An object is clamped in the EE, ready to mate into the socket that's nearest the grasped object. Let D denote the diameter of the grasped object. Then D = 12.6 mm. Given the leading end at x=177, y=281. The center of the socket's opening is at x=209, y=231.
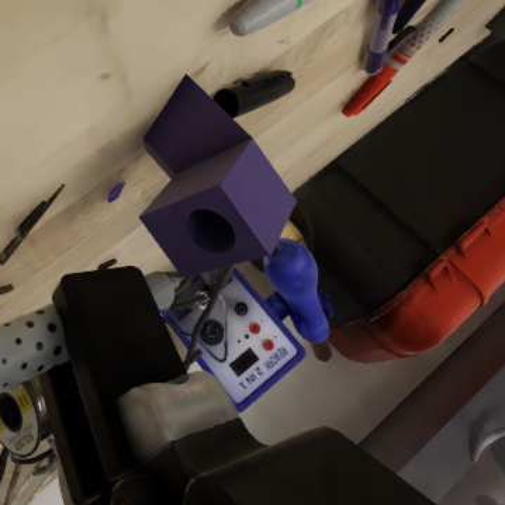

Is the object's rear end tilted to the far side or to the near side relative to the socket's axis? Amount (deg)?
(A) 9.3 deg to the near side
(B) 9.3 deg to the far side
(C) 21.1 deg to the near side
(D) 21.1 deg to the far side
A

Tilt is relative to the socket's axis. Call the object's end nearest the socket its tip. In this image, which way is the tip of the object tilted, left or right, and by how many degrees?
Right, 22.8 degrees

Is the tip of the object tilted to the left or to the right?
The tip is tilted to the right.

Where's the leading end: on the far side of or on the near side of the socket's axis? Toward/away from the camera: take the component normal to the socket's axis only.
Far side

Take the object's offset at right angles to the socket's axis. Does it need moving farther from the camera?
No.

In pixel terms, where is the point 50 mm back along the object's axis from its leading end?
x=19, y=348

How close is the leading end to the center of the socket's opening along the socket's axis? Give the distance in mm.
19.3 mm

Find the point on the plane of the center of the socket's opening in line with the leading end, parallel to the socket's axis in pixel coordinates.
x=205, y=239
